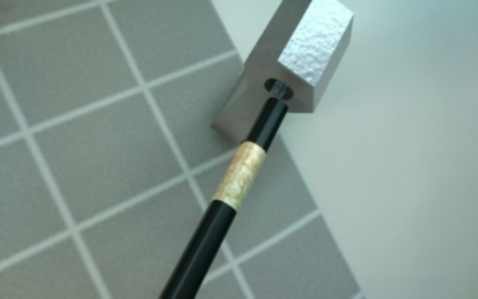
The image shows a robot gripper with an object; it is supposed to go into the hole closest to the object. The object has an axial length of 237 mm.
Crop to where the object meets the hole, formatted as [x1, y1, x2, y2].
[220, 60, 340, 180]
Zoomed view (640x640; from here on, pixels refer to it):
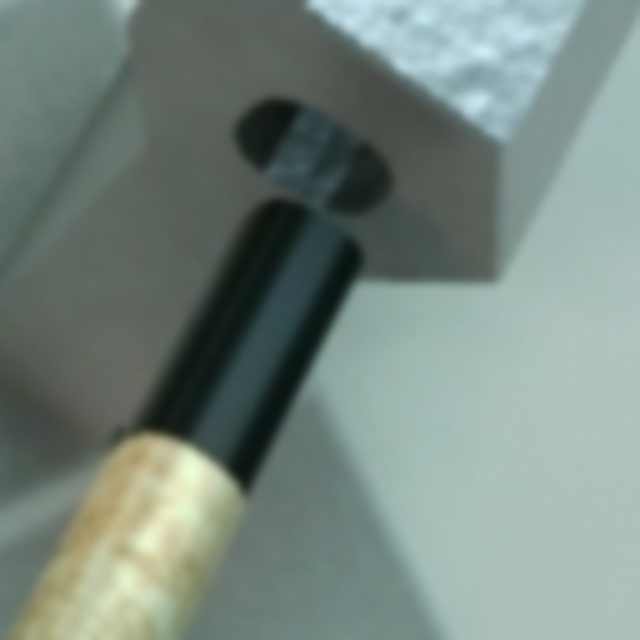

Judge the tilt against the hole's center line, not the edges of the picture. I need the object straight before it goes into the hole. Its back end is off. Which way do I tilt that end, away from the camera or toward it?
Away from the camera.

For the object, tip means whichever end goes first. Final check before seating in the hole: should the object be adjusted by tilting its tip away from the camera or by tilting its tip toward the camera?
It should be adjusted by tilting its tip 10.2° toward the camera.

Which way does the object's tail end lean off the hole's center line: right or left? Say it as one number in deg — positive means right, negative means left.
1.1

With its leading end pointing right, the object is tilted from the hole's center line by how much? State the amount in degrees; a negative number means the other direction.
-1.1

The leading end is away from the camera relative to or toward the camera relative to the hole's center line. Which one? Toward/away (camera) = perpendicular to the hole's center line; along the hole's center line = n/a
toward

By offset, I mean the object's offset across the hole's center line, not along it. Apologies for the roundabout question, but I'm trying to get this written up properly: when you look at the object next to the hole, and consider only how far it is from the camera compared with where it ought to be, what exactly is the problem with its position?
It's too close to the camera

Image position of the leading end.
(304, 240)

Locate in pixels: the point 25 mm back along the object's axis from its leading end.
(131, 569)

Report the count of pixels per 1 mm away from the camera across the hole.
8.7

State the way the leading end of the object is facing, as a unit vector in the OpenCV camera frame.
[0.40, -0.74, 0.53]

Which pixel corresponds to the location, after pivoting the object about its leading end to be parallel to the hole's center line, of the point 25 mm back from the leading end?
(104, 596)

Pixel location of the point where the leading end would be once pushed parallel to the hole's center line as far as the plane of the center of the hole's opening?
(348, 161)
